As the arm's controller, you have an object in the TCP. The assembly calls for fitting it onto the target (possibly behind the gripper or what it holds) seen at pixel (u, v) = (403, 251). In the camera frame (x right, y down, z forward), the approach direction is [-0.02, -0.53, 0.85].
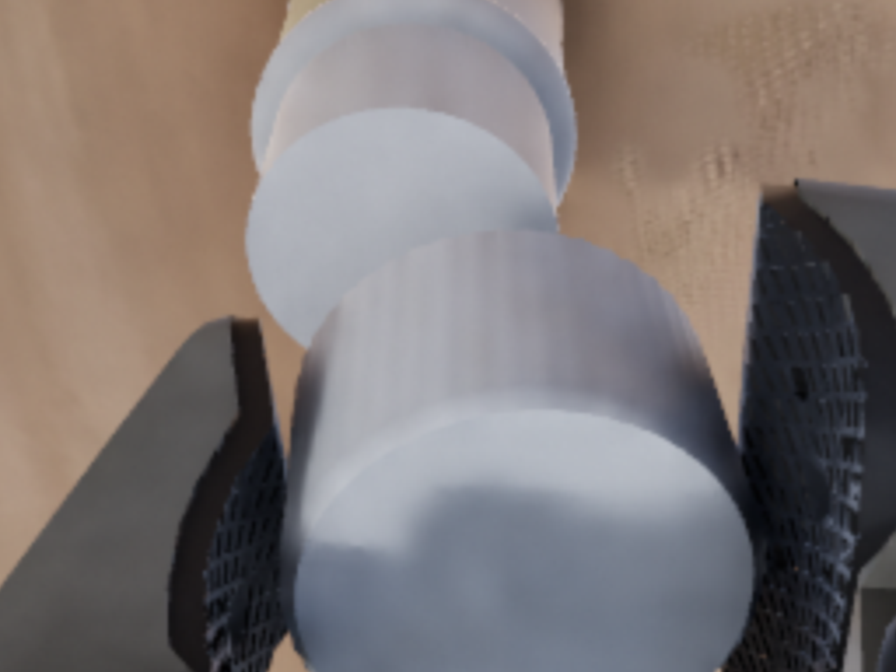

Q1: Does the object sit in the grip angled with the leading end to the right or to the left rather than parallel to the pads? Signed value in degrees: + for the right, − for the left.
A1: -3
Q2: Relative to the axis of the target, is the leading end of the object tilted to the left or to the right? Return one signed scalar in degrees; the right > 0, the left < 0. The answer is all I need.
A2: -4
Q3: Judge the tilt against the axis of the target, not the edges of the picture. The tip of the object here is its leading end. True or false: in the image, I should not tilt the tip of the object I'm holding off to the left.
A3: True
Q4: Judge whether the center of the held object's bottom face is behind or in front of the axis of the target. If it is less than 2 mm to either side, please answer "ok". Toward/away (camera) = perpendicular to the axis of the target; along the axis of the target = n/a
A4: ok
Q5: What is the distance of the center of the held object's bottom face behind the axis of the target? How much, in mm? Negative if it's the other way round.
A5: 1
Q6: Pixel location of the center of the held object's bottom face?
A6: [503, 413]
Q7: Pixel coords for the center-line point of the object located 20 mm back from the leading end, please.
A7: [522, 563]
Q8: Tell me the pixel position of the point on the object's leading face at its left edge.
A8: [293, 412]
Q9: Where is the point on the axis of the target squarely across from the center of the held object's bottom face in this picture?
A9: [388, 403]
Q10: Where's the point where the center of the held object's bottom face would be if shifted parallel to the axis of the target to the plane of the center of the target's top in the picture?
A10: [501, 260]
